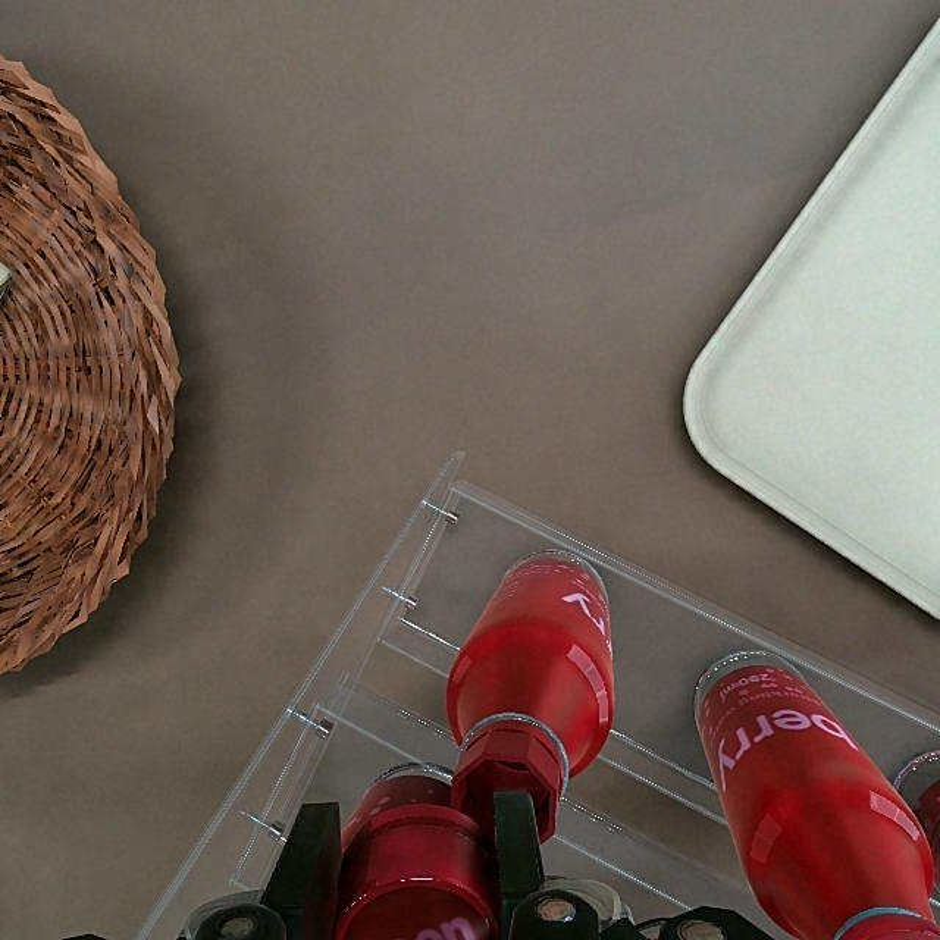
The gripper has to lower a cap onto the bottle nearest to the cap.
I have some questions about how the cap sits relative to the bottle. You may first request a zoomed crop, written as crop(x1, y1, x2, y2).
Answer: crop(330, 600, 670, 940)
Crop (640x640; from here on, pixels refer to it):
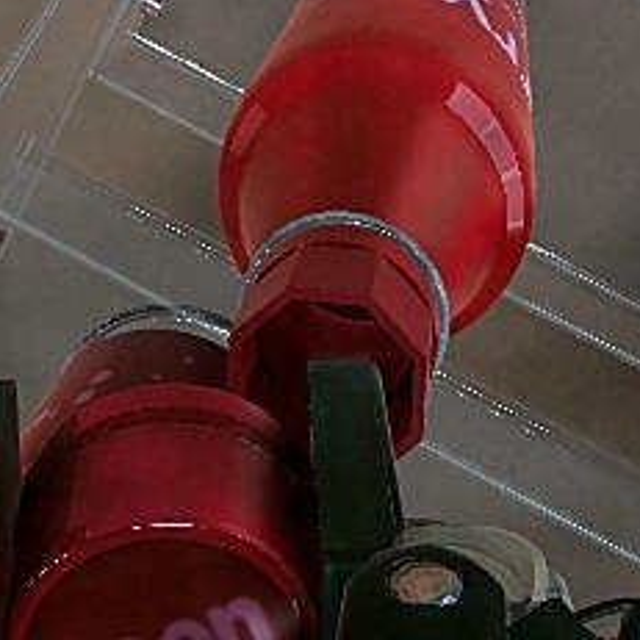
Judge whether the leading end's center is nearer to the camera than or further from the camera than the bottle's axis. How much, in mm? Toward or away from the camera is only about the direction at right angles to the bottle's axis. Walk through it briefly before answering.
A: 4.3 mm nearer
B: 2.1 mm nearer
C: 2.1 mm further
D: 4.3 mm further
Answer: Leading end at (170, 518), bottle at (324, 387)
Gap along the axis ≈ 26.5 mm
Pushed straight on, it lands at (222, 387)
Its miss has a component of 36.7 px further from the camera
Scale that way ≈ 8.45 px/mm
Offset = 36.7 / 8.45 = 4.3 mm
So: D
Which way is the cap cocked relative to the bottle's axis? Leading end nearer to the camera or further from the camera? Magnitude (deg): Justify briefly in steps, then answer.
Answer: Leading end at (170, 518)
10 mm back along its center line: (167, 597)
If it were straight, that would be at (146, 581)
The difference has a component of 8.8 px further from the camera
At about 10.46 px/mm, that's 8.8 / 10.46 = 0.8 mm
Its tail end leans asin(0.8 / 10) = 5° that way, so its leading end points nearer to the camera
So: Nearer, 5°
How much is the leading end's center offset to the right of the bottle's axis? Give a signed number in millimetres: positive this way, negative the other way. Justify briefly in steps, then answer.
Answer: Leading end at (170, 518), bottle at (324, 387)
Gap along the axis ≈ 26.5 mm
Pushed straight on, it lands at (222, 387)
Its miss has a component of 97.7 px to the left
Scale that way ≈ 8.96 px/mm
Offset = 97.7 / 8.96 = 10.9 mm
So: -10.9
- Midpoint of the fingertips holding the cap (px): (175, 480)
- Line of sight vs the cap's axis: 39°
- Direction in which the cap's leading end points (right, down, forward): [-0.03, -0.21, 0.98]
